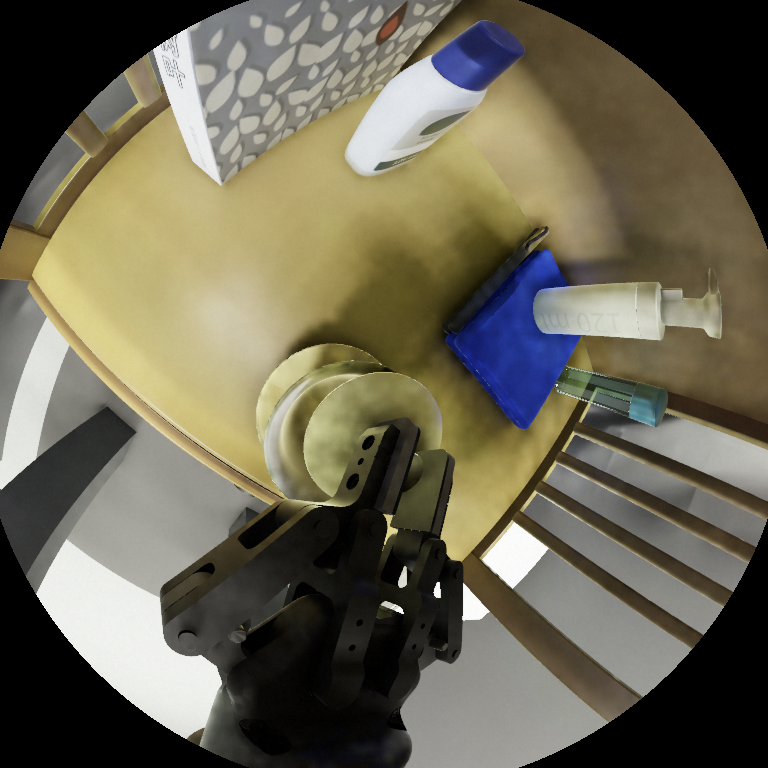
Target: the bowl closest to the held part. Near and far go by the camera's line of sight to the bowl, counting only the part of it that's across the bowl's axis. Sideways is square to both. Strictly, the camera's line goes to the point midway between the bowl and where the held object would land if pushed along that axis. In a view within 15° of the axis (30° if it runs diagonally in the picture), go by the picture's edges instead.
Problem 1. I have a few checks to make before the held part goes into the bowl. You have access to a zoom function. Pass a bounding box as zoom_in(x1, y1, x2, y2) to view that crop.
zoom_in(150, 240, 480, 570)
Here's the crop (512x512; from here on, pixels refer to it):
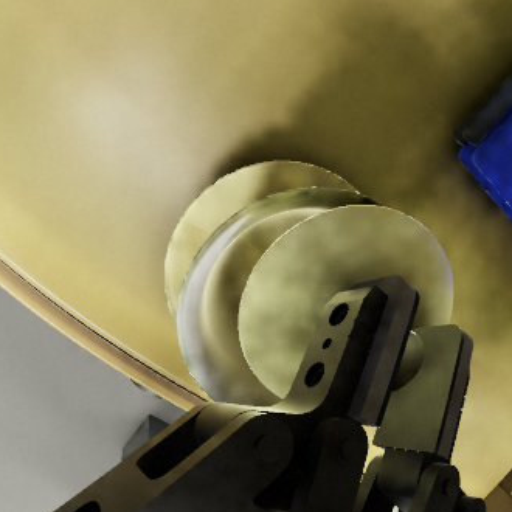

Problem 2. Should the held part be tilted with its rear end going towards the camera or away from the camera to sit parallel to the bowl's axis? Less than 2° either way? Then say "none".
none
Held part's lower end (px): [353, 317]
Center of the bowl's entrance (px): [311, 320]
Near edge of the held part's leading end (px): [288, 229]
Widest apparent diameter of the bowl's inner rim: 244 px
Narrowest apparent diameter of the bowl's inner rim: 213 px
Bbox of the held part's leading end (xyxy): [238, 204, 451, 408]
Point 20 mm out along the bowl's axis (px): [331, 349]
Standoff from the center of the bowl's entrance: 7 mm
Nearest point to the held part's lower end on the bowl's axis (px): [317, 329]
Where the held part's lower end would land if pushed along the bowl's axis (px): [346, 309]
